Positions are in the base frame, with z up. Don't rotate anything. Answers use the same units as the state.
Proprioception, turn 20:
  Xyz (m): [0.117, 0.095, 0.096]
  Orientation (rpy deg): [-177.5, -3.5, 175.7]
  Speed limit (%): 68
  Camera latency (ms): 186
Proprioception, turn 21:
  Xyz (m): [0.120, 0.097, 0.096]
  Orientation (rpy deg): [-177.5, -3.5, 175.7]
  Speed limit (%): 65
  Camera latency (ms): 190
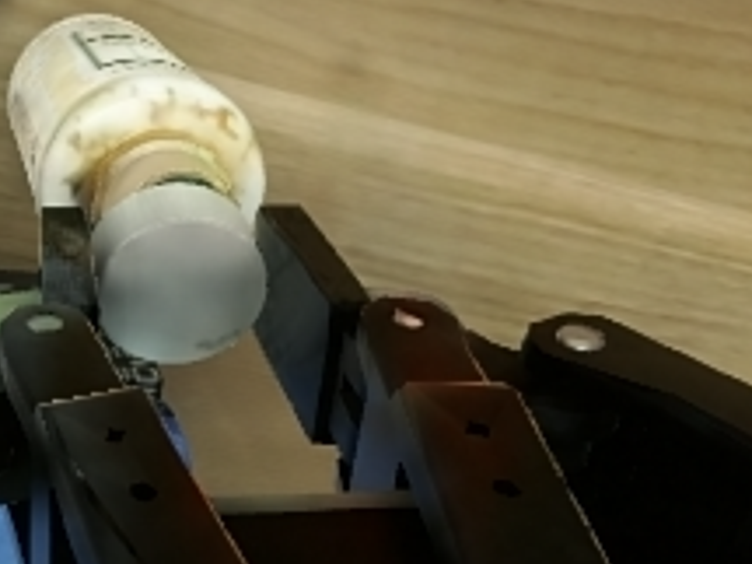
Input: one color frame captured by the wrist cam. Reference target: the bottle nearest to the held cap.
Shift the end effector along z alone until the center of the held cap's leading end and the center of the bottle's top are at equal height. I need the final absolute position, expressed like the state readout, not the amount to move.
[0.120, 0.097, 0.092]

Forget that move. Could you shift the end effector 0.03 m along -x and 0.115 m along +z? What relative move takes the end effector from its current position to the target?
[-0.030, 0.000, 0.115]

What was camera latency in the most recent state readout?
190 ms
